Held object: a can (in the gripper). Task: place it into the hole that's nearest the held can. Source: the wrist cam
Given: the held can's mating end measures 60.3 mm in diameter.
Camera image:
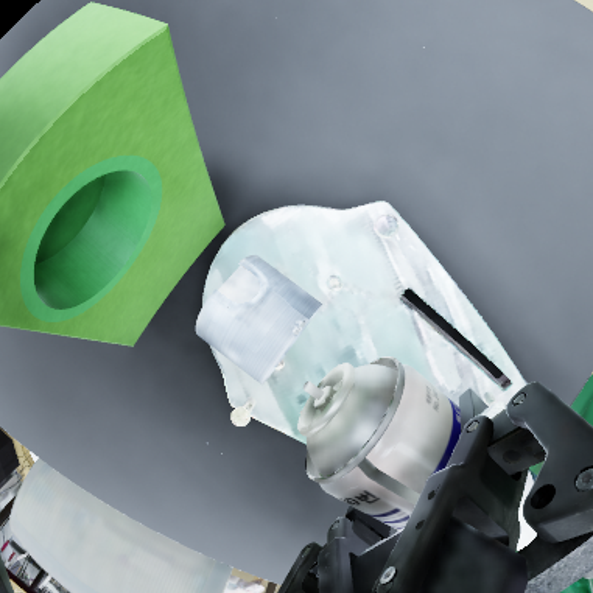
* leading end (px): (305, 384)
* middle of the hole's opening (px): (96, 242)
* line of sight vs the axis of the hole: 54°
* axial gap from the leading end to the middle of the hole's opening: 108 mm
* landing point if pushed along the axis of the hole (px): (105, 228)

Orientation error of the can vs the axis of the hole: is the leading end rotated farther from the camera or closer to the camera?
closer

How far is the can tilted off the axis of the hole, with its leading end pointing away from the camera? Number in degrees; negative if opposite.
-7

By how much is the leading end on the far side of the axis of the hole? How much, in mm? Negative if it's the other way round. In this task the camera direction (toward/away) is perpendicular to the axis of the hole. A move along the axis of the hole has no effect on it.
-1

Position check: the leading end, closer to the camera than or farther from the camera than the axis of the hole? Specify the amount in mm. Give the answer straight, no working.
closer, 1 mm
